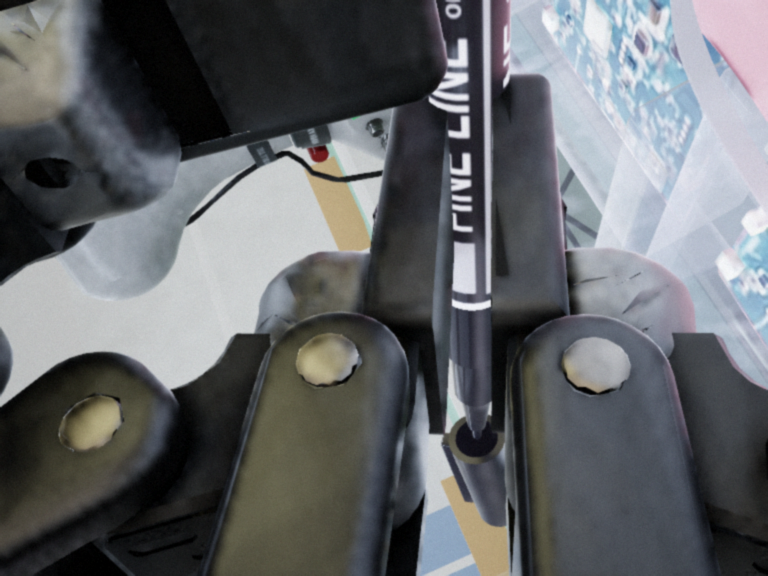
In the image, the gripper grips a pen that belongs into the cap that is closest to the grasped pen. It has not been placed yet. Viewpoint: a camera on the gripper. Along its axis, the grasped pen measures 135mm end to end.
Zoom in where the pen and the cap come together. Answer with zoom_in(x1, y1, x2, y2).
zoom_in(380, 350, 550, 520)
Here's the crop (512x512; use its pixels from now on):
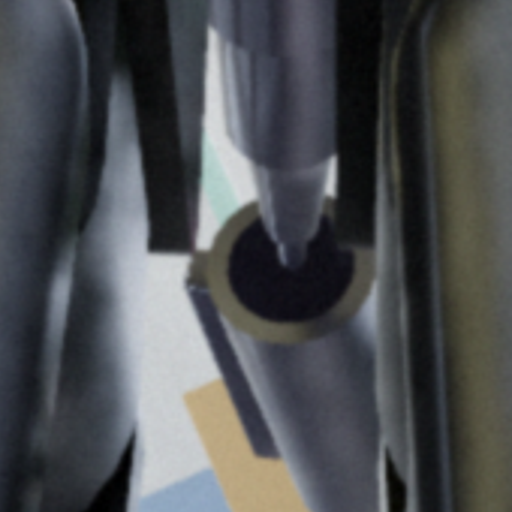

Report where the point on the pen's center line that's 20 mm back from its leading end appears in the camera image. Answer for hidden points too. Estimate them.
(286, 63)

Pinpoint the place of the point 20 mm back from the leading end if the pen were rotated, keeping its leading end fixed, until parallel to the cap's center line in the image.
(235, 92)

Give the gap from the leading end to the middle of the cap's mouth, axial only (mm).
2.8 mm

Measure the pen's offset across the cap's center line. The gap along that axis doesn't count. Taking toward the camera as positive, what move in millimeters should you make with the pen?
-1.7 mm

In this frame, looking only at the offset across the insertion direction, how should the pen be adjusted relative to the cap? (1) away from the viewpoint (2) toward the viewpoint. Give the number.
1

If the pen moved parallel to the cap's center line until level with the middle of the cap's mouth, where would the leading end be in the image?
(299, 287)

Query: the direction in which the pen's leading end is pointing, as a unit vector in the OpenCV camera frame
[0.11, 0.71, 0.70]

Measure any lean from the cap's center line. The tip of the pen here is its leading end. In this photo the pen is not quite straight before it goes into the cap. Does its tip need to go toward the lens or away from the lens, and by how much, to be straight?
Away from the lens, 2.8°

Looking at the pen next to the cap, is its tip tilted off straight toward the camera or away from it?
Its tip is tilted off toward the camera.

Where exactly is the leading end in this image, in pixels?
(292, 265)

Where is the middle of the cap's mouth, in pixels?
(290, 264)

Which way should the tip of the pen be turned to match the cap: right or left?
Right

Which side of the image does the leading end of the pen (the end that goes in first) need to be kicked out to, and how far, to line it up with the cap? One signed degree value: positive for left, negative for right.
-9.3°
